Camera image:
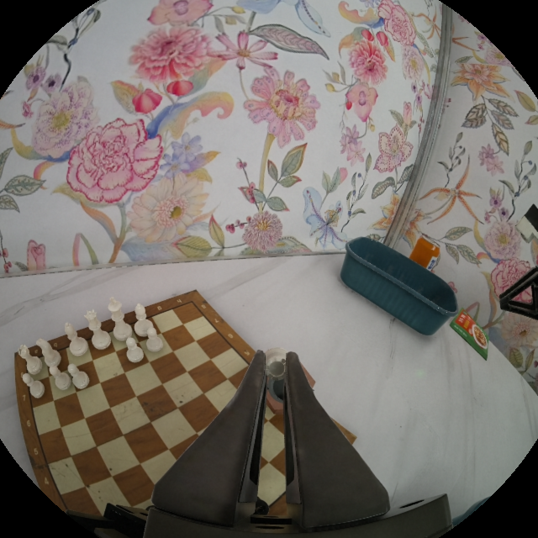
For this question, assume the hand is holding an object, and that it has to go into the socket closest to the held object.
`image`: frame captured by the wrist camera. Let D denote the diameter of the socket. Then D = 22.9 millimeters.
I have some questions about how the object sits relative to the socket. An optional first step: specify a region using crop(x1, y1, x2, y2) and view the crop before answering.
crop(240, 310, 340, 410)
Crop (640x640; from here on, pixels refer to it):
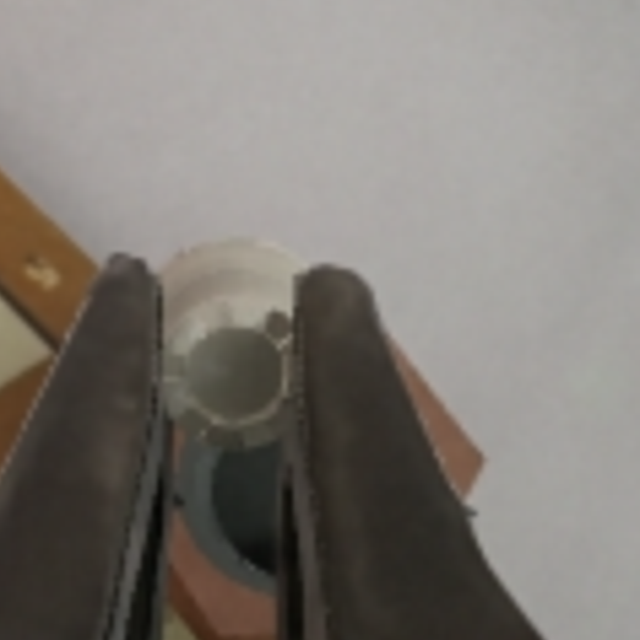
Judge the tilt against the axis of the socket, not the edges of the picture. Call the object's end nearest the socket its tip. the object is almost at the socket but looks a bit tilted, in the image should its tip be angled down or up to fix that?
its tip should be angled down.
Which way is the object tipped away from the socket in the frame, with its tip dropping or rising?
rising
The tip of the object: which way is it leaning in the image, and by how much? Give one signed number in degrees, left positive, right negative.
6.0°
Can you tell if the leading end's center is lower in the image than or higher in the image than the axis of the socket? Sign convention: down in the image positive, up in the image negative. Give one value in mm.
-9.4
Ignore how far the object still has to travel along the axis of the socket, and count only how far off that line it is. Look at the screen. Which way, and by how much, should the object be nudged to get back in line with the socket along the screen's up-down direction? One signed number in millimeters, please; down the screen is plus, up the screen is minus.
+9.4 mm
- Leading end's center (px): (234, 338)
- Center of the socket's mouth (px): (301, 478)
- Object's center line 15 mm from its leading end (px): (235, 358)
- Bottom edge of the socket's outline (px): (303, 579)
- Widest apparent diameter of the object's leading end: 210 px
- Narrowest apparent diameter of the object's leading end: 199 px
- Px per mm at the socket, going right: 9.2
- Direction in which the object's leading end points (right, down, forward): [0.03, 0.32, 0.95]
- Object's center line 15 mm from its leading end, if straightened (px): (212, 301)
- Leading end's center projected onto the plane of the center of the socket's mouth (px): (271, 398)
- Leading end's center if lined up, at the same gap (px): (271, 440)
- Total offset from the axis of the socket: 9.9 mm
